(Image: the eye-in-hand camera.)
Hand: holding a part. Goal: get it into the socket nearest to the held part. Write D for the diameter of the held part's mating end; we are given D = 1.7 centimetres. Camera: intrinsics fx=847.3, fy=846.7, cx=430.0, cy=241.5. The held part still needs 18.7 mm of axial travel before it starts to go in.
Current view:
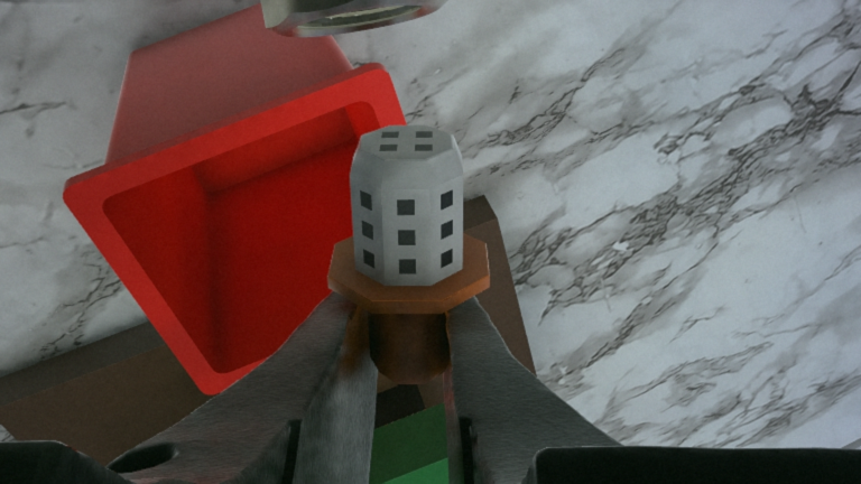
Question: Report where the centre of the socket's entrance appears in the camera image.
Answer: (360, 20)
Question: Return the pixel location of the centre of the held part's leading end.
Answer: (406, 141)
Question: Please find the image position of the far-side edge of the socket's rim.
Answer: (362, 28)
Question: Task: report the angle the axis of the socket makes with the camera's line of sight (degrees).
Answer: 82°
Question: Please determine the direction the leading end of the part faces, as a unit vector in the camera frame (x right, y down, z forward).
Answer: [-0.01, -0.88, -0.48]
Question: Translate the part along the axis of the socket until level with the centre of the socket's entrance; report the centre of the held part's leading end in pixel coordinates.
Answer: (384, 15)
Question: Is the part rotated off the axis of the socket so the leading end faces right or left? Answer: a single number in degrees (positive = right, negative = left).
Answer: +8
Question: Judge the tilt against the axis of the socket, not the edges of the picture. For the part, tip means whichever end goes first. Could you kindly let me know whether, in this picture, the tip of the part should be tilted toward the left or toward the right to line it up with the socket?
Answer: The tip should be tilted toward the left.
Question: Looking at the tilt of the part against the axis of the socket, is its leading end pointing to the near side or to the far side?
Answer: near side
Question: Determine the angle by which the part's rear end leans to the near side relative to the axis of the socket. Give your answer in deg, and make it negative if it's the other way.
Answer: -22
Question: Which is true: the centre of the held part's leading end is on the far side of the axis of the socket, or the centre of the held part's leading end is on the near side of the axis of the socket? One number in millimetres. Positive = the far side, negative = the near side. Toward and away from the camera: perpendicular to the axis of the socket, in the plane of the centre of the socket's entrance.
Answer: -1
